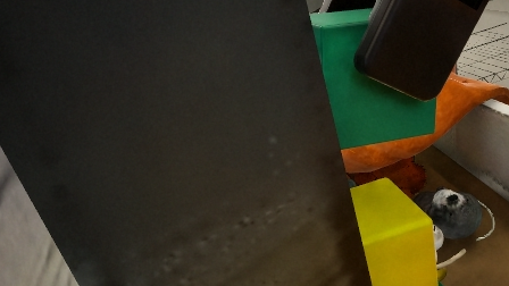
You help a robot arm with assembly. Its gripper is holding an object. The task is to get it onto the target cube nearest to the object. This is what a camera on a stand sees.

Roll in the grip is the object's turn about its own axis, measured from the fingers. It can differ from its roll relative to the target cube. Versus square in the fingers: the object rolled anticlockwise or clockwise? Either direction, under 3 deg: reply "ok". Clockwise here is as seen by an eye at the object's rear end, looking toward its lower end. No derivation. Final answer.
ok
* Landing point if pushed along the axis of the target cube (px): [371, 214]
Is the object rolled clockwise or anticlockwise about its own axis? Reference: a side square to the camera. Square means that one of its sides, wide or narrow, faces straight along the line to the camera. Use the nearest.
Anticlockwise
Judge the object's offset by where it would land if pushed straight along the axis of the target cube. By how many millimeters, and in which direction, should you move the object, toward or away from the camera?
3.5 mm away from the camera
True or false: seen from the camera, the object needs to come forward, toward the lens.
False
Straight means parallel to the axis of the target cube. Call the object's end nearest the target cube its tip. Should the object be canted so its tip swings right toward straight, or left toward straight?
Right
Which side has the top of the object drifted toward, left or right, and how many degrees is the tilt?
Right, 8°
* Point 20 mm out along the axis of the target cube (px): [354, 151]
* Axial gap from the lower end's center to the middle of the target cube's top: 29.5 mm
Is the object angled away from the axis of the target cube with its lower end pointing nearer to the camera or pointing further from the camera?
Nearer
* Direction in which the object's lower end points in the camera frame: [0.07, 0.93, 0.36]
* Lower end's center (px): [357, 126]
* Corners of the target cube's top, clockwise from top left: [305, 201], [386, 173], [432, 217], [336, 251]
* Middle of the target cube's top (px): [364, 208]
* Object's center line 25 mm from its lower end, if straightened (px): [342, 36]
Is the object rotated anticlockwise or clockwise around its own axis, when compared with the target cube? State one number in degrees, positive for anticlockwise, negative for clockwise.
2
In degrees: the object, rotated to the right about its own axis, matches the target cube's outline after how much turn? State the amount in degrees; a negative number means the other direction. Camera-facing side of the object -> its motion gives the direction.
-2
